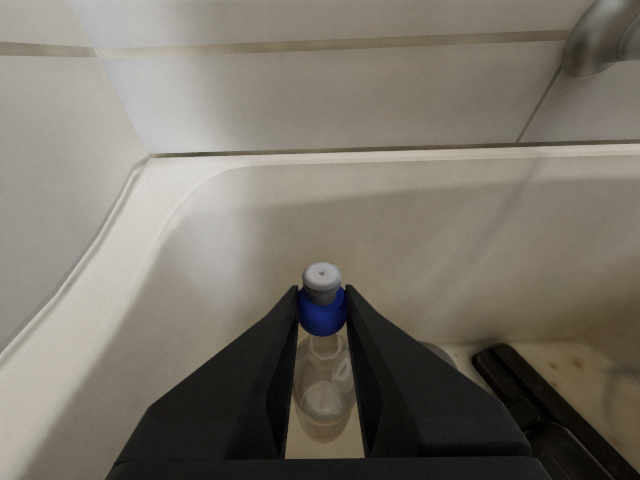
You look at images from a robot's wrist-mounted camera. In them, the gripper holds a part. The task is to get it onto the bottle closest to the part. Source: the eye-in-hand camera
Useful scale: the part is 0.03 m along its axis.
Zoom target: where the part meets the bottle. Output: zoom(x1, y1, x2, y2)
zoom(230, 260, 380, 410)
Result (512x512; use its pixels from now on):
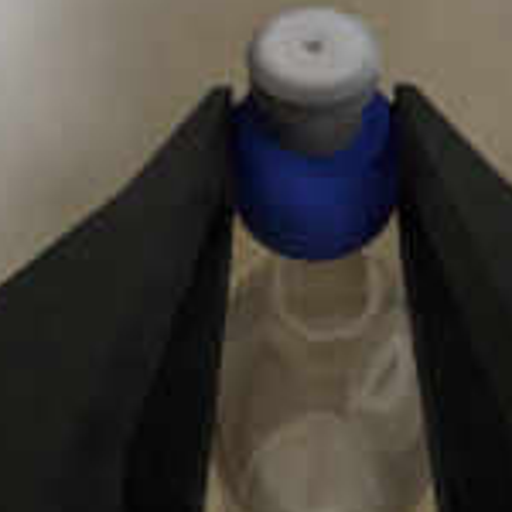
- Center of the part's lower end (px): (314, 183)
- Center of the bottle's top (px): (326, 281)
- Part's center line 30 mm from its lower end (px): (312, 47)
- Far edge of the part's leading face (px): (317, 118)
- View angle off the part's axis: 36 deg
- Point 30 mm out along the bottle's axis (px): (329, 199)
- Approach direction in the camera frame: [0.00, 0.75, 0.66]
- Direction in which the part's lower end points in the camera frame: [0.02, 0.82, 0.57]
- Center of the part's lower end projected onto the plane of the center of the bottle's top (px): (314, 269)
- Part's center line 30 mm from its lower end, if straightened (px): (316, 64)

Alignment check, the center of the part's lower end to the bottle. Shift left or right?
Right

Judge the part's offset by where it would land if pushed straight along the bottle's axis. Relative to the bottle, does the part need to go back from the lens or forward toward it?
Forward toward the lens, 2 mm.

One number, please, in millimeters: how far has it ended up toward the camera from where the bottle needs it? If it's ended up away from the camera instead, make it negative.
-2 mm

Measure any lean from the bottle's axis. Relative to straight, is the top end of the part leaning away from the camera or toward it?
It leans 6 degrees away from the camera.

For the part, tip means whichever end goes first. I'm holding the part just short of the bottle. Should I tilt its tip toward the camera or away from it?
Away from the camera.
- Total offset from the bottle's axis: 3 mm
